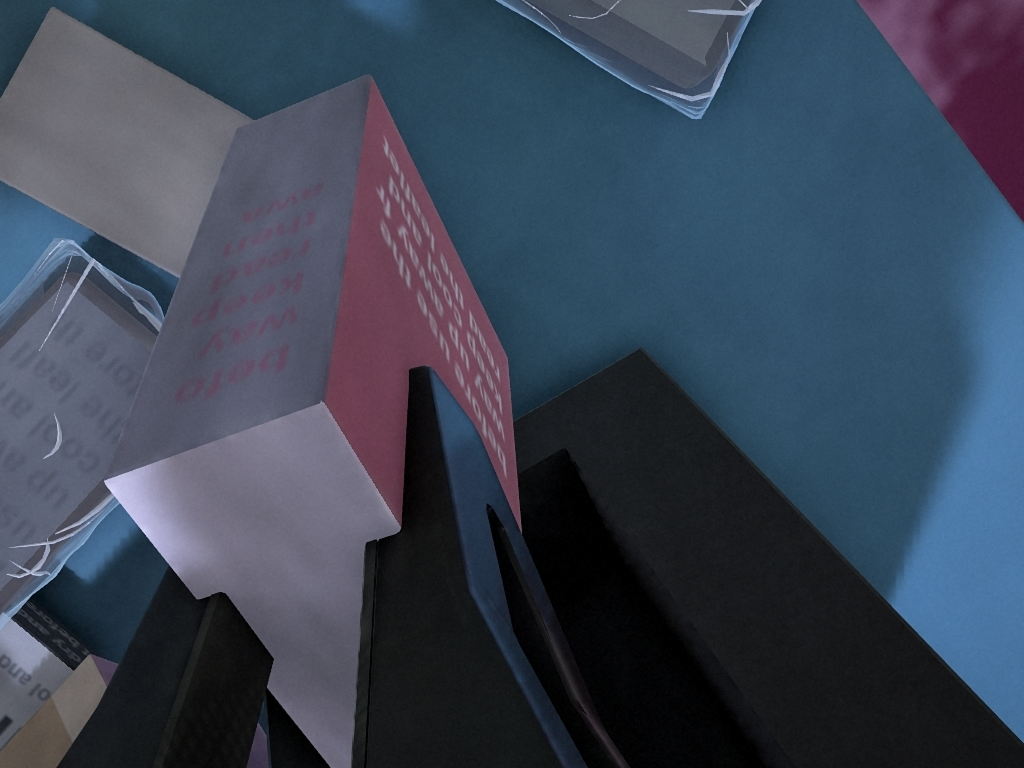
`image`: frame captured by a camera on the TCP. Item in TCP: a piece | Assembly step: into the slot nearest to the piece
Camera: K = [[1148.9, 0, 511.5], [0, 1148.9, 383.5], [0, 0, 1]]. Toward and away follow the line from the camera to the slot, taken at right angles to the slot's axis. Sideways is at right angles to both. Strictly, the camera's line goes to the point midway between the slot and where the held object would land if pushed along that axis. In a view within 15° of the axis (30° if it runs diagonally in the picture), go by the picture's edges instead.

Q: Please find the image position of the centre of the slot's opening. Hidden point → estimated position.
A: (591, 628)
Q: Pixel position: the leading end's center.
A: (450, 542)
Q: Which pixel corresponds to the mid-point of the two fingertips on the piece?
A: (352, 428)
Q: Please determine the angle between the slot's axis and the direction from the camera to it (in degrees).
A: 43°
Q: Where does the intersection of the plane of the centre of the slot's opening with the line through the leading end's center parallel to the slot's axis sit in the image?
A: (529, 669)
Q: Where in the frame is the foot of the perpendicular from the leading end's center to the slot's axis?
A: (518, 498)
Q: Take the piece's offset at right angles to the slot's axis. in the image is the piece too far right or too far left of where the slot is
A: too far left
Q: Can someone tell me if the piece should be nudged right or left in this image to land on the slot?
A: It should be nudged right.
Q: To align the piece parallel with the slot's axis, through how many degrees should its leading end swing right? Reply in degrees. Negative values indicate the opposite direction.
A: +1
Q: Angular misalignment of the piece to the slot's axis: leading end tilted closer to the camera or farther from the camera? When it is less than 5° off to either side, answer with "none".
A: none
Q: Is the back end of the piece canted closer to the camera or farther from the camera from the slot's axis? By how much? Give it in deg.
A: Farther, 1°
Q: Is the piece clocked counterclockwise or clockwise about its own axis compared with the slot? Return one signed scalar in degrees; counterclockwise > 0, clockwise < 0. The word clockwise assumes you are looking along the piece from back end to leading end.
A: -17
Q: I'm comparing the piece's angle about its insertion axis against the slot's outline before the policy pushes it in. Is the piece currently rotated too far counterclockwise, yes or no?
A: No.
